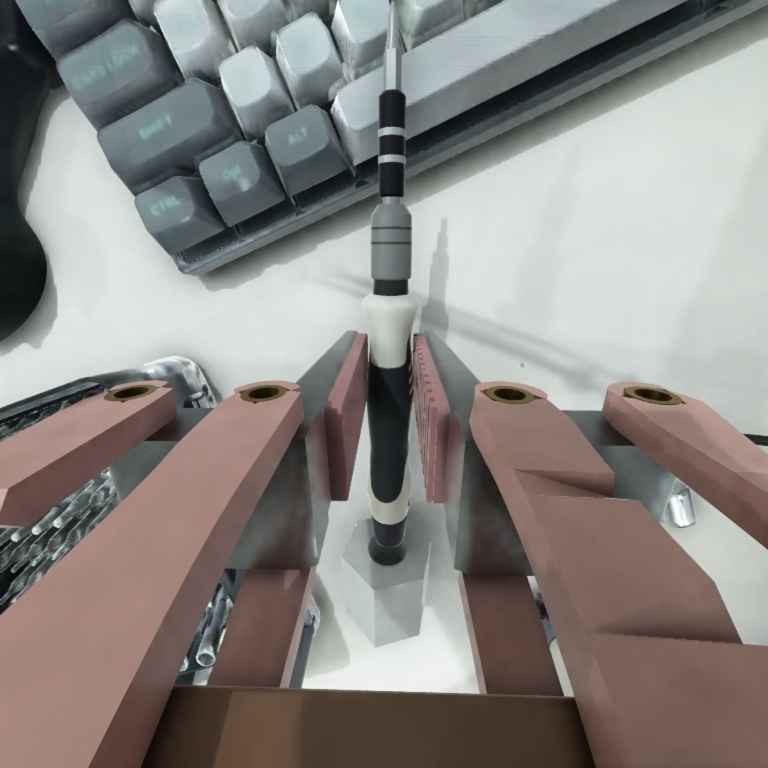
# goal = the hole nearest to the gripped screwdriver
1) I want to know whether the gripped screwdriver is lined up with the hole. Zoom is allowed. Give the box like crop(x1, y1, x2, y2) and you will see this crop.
crop(260, 420, 460, 620)
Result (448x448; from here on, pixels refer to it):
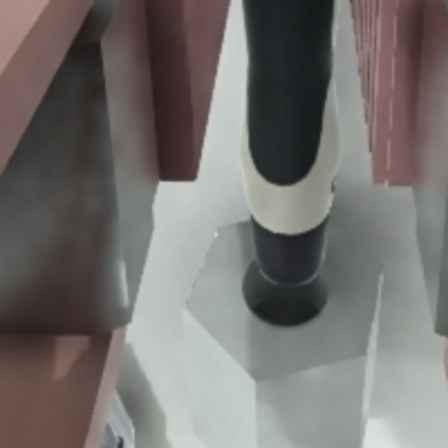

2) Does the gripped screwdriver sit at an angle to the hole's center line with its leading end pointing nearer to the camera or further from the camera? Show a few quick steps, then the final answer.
If it were straight, the gripped screwdriver would be seen about 39° from end-on
It's seen about 43° from end-on
Its rear end leans 43 - 39 = 4° further from the camera, so its leading end points nearer to the camera
Answer: nearer

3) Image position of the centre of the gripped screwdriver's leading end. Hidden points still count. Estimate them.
[289, 268]

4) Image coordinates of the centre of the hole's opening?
[286, 285]

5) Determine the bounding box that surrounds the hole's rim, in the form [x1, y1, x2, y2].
[242, 247, 330, 326]

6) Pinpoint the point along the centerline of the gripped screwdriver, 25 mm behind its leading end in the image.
[289, 154]

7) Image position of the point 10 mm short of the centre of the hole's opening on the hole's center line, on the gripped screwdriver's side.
[286, 245]

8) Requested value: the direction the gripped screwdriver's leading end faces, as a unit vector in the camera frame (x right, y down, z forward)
[0.00, 0.92, 0.38]

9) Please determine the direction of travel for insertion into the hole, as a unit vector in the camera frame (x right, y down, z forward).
[0.00, 0.90, 0.44]

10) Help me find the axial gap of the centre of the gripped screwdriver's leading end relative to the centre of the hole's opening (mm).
4.8

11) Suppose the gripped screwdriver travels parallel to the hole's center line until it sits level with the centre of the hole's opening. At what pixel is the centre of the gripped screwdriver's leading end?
[288, 287]

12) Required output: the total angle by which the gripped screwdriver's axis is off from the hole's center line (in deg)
4
